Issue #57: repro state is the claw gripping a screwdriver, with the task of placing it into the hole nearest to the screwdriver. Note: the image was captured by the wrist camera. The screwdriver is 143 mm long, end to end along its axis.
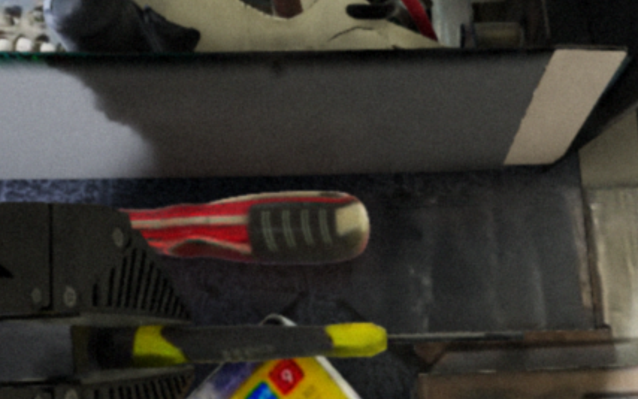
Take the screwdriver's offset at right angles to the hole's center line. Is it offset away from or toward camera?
Away
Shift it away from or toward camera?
Toward
